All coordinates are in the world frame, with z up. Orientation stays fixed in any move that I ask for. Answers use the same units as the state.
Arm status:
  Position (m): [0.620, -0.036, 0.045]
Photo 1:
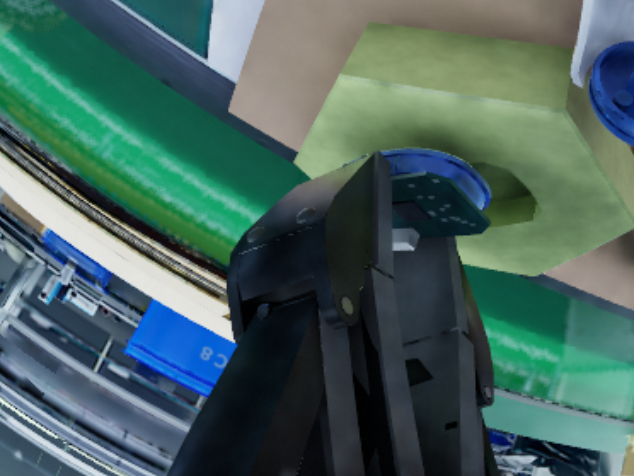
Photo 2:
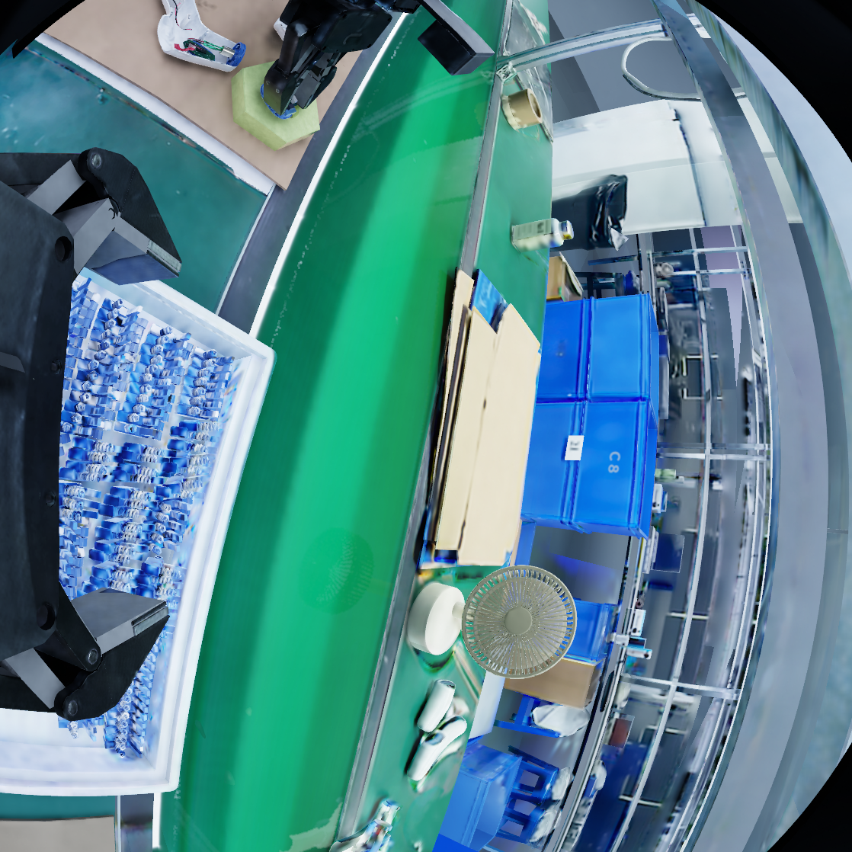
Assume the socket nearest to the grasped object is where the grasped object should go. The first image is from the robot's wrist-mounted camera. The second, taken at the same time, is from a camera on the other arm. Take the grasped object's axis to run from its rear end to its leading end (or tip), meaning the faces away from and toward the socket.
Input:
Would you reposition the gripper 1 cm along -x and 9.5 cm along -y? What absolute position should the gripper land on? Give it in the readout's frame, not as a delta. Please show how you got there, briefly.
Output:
Now at [0.620, -0.036, 0.045]
Move by [-0.010, -0.095, 0.000]
x: 0.620 - 0.010 = 0.610
y: -0.036 - 0.095 = -0.131
z: 0.045 + 0.000 = 0.045
So: [0.610, -0.131, 0.045]
